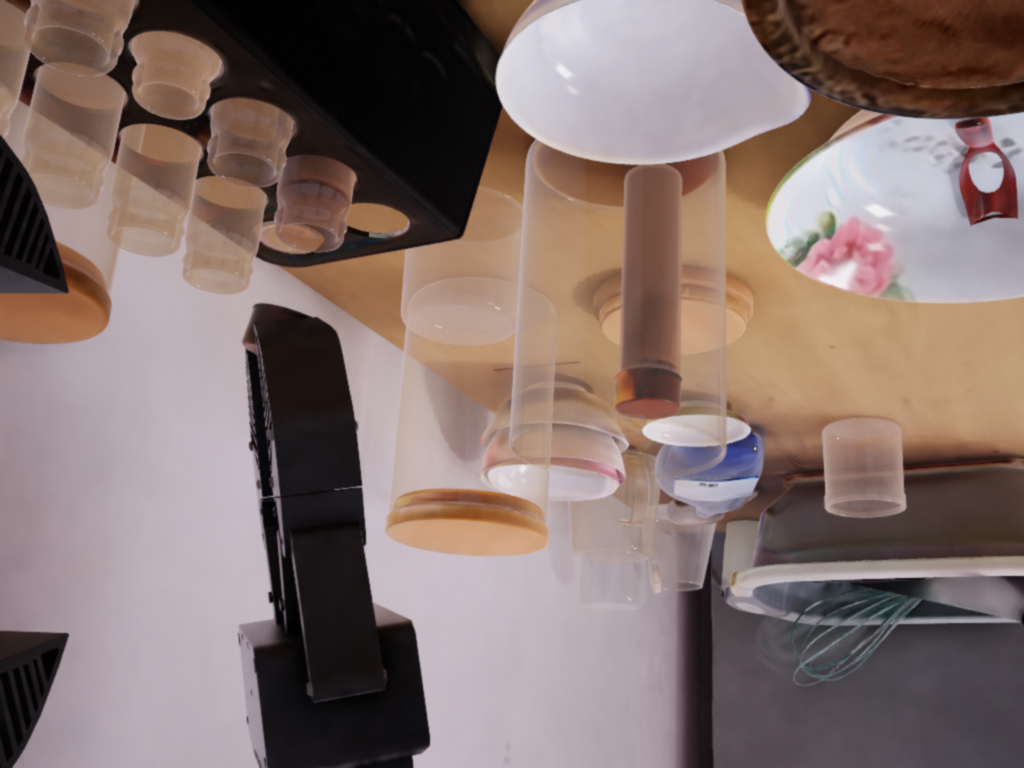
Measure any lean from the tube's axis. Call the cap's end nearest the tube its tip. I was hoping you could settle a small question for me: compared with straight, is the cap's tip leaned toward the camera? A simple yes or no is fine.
Yes
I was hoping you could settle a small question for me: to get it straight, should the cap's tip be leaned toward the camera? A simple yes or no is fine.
No
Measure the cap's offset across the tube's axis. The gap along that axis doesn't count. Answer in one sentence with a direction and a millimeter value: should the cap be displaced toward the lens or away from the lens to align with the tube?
It should be displaced 4 mm away from the lens.
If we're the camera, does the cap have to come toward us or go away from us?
away from us
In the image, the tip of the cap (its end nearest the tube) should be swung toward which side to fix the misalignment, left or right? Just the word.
left
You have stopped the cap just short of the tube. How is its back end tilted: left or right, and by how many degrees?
Left, 11°
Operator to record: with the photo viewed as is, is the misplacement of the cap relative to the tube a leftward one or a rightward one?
Leftward
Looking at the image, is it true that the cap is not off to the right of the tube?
Yes
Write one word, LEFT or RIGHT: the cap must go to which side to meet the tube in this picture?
RIGHT
